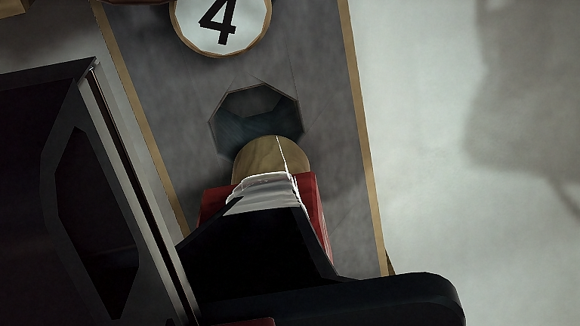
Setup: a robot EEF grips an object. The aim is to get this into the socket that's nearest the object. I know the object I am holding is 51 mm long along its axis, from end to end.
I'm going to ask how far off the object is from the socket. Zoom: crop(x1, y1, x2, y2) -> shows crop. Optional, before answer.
crop(150, 0, 400, 250)
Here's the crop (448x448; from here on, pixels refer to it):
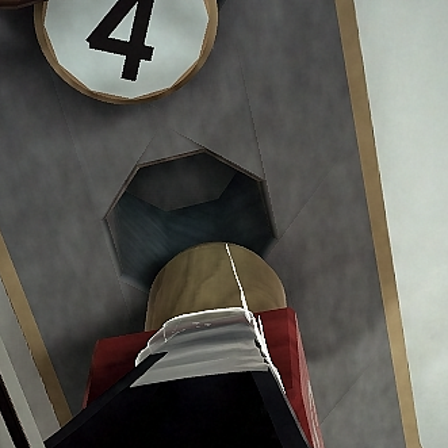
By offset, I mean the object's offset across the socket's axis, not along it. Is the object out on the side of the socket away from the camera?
Yes
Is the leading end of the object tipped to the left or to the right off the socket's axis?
Right
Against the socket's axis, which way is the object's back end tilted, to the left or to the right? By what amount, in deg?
6.8° left
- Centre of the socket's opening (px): (190, 231)
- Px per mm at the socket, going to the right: 5.8
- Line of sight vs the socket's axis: 29.6°
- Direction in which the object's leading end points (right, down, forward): [-0.01, -0.54, 0.84]
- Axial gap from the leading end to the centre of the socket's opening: 2.3 mm
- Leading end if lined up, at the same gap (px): (191, 237)
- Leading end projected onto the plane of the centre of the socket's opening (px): (216, 285)
